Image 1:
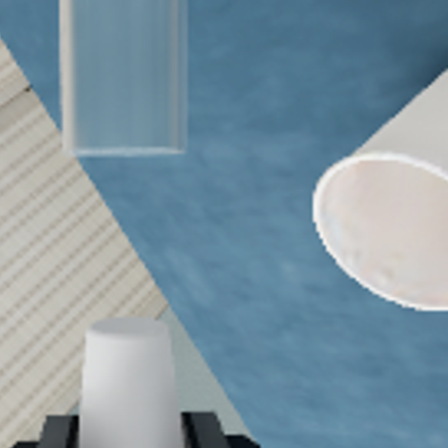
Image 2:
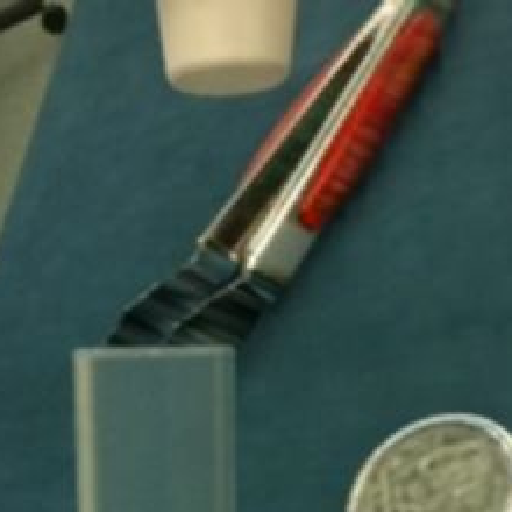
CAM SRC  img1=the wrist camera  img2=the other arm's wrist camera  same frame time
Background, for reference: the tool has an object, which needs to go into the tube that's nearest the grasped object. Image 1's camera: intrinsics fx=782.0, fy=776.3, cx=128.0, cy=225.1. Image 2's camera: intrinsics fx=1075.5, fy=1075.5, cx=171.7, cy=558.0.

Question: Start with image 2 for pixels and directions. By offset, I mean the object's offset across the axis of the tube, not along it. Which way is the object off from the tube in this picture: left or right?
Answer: right
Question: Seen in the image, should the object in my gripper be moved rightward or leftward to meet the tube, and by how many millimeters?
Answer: Leftward, 9.9 mm
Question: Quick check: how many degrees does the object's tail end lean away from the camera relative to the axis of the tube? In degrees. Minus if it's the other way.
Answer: 0.4
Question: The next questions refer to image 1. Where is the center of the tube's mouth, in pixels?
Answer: (124, 154)
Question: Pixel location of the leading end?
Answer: (127, 324)
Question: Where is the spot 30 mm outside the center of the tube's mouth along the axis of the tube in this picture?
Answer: (126, 325)
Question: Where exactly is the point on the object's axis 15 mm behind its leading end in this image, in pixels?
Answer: (129, 401)
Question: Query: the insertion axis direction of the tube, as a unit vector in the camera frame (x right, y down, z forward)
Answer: [-0.01, -0.99, -0.12]
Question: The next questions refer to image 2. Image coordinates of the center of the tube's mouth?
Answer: (153, 347)
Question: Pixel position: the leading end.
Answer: (228, 81)
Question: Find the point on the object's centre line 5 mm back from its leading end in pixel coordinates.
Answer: (227, 38)
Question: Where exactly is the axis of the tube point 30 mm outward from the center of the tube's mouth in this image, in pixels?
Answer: (149, 102)
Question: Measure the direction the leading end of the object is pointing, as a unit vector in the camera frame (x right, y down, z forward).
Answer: [0.03, 0.98, 0.19]
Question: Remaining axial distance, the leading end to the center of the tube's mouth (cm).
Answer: 3.23 cm
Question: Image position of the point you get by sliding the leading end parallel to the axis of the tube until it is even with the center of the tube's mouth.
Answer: (229, 346)
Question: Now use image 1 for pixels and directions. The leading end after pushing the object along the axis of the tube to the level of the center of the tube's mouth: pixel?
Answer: (126, 152)
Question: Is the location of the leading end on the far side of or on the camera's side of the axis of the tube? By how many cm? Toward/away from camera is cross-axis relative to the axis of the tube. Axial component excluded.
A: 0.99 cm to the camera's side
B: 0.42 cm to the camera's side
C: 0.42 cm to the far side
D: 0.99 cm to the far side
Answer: D
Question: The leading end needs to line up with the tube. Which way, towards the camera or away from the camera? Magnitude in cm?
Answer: 0.99 cm towards
